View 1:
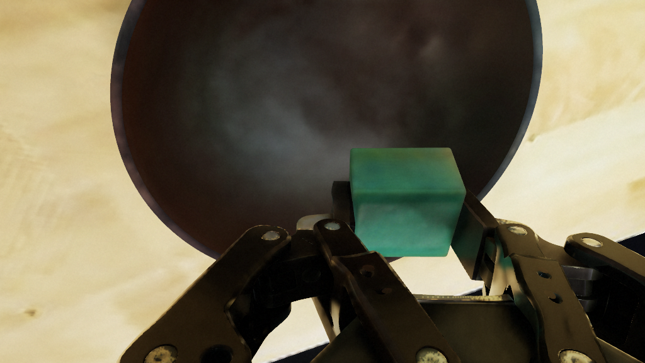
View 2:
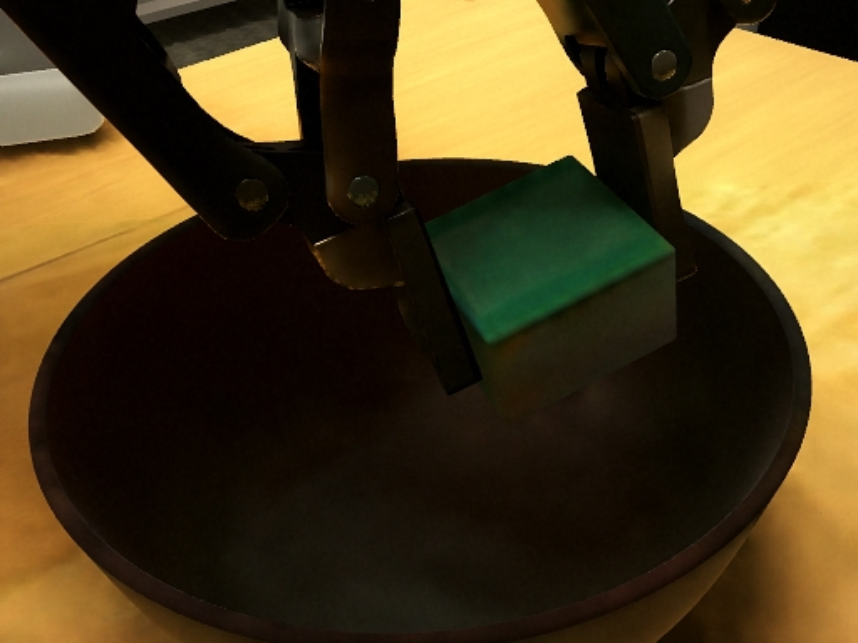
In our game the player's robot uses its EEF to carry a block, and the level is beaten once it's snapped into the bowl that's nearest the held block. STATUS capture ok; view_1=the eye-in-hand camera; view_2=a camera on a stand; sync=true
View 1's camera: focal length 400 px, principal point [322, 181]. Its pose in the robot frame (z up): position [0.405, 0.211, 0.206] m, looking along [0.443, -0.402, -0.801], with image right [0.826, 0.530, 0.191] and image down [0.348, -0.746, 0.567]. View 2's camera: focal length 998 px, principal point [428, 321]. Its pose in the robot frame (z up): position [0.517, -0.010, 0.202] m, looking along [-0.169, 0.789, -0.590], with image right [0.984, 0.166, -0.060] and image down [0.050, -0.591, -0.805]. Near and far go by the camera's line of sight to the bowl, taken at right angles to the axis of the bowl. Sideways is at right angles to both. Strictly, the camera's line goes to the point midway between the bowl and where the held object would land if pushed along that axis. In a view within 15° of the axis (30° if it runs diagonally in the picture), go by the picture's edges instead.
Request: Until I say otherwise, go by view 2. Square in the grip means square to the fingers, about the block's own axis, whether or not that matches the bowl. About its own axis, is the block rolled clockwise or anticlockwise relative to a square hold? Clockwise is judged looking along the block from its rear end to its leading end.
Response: Anticlockwise
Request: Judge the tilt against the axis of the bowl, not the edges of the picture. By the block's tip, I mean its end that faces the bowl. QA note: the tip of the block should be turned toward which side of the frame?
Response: Left
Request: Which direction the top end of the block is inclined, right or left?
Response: It is inclined to the left.
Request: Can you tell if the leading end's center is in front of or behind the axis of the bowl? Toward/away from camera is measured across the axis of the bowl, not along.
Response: In front
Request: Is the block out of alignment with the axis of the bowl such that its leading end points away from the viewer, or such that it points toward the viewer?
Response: Away
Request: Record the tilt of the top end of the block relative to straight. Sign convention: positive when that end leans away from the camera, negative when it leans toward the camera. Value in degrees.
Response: -10.6°
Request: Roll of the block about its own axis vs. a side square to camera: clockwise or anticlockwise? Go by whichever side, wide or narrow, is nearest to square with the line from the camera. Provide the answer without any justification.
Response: Anticlockwise
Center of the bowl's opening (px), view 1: [343, 132]
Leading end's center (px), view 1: [395, 181]
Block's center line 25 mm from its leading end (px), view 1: [403, 225]
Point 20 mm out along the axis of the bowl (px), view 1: [356, 159]
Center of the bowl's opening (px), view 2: [415, 328]
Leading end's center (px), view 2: [547, 328]
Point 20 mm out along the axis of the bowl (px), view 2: [409, 252]
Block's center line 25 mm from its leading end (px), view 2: [532, 241]
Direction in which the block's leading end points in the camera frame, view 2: [0.20, 0.67, 0.72]
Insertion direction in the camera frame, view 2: [0.06, 0.81, 0.59]
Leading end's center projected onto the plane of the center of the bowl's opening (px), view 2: [547, 354]
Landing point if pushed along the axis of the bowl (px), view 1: [390, 172]
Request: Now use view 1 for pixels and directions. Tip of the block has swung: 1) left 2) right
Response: 2
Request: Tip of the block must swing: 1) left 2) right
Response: 1
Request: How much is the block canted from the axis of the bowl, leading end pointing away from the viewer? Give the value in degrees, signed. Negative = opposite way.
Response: -0.4
